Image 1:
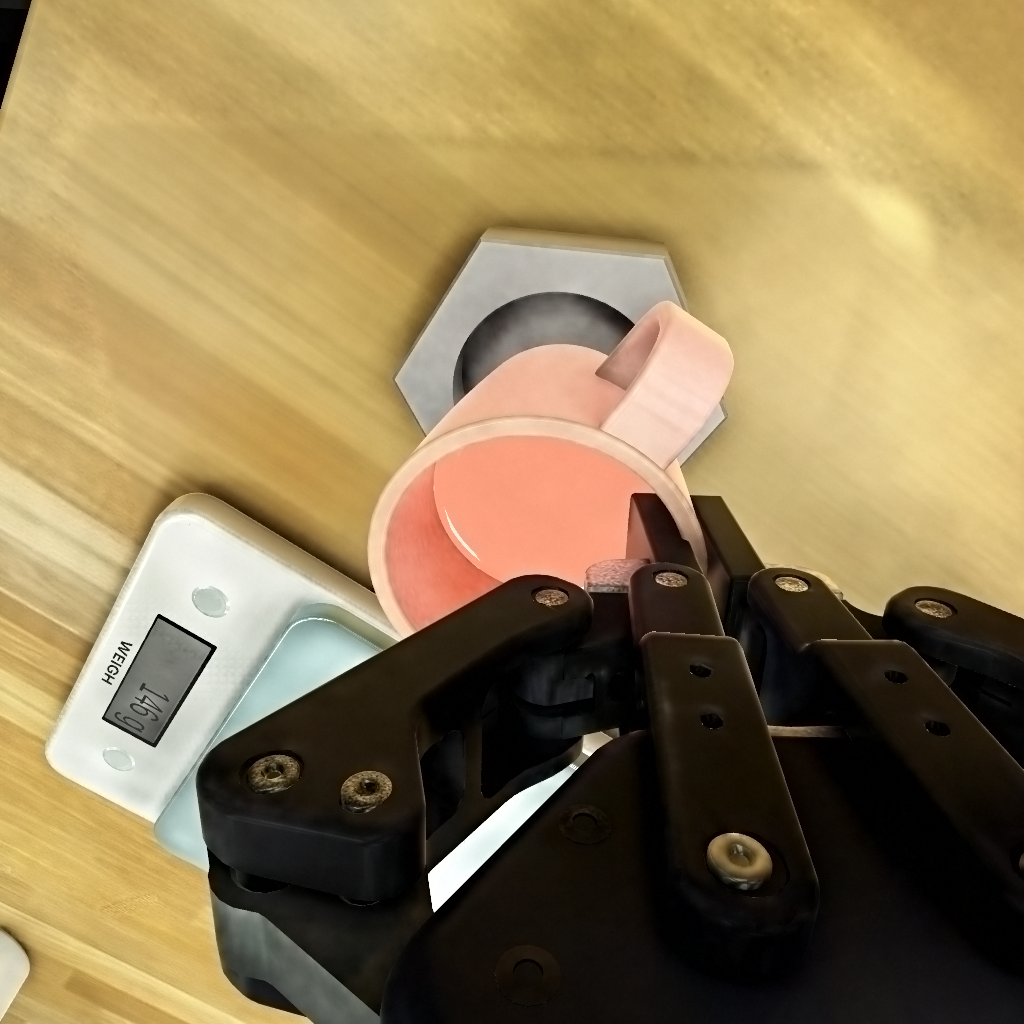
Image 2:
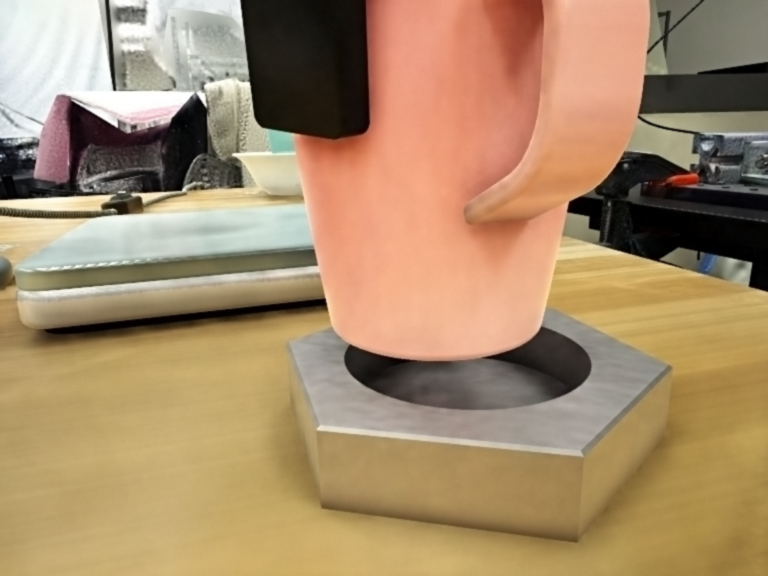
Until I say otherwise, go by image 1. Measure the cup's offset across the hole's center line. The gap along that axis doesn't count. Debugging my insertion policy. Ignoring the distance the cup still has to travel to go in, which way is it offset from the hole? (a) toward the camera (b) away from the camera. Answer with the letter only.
b
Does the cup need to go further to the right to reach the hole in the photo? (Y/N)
N
